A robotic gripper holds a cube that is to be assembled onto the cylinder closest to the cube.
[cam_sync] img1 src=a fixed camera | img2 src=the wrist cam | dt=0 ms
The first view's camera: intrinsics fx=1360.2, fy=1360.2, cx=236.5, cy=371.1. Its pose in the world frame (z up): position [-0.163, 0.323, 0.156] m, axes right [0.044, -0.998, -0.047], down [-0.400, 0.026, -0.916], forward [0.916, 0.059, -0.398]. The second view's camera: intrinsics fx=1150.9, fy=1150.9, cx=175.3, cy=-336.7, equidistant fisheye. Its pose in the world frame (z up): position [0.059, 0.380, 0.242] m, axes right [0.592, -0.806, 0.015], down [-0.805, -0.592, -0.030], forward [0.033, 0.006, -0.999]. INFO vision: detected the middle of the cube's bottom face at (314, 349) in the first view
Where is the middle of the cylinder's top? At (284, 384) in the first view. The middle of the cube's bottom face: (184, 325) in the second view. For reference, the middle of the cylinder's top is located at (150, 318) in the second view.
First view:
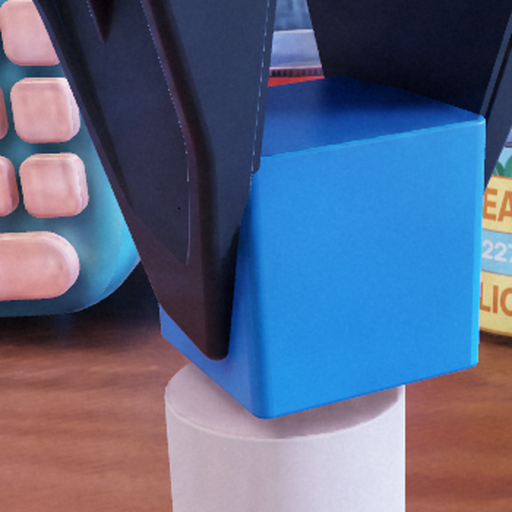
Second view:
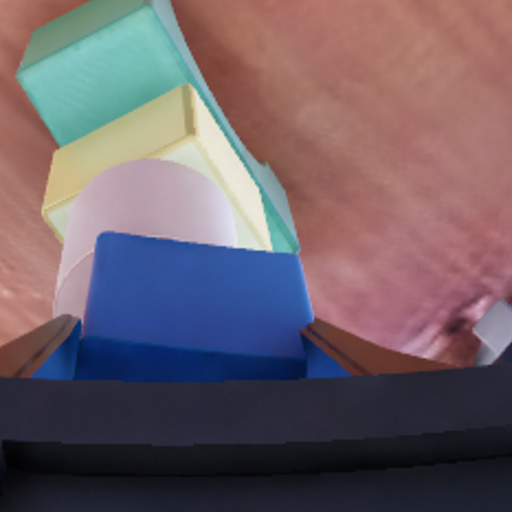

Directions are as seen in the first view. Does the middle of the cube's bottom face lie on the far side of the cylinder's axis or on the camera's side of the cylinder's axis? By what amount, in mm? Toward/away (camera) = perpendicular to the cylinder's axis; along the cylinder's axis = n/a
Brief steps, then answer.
The first view: leading end at (314, 349), cylinder at (284, 384)
The second view: leading end at (184, 325), cylinder at (150, 318)
Let g be the gap along the axis, d the offset away from the first view's camera, and s the offset to the right in the first view
s ≈ 3.8 mm
In the first view it looks 4.1 mm out along the axis: 0.91 g + 0.41 d - 0.01 s = 4.1
In the second view it looks 1.1 mm out along the axis: 0.51 g - 0.71 d + 0.49 s = 1.1
Solving: g = 3.1 mm, d = 3.3 mm
Answer: 3.3 mm to the far side
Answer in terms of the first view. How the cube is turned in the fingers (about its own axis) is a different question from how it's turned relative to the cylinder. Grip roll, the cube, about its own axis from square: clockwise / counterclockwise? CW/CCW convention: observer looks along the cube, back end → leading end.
clockwise
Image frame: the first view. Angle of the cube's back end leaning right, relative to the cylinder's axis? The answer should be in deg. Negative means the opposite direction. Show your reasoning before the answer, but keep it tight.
Leading end at (314, 349)
20 mm back along its center line: (310, 189)
If it were straight, that would be at (310, 188)
The difference has a component of 0.3 px left
At about 8.76 px/mm, that's 0.3 / 8.76 = 0.0 mm
Its back end leans asin(0.0 / 20) = 0° that way
Answer: 0
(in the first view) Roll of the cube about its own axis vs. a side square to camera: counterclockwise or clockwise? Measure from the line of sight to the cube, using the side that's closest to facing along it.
counterclockwise
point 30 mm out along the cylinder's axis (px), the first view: (274, 136)
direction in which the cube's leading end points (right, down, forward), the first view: [0.05, 0.91, 0.41]
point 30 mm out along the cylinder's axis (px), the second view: (148, 434)
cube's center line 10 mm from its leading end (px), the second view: (185, 362)
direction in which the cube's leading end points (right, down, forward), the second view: [-0.01, 0.02, 1.00]
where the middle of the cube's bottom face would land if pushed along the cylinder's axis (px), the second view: (184, 315)
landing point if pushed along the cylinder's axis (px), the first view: (315, 372)
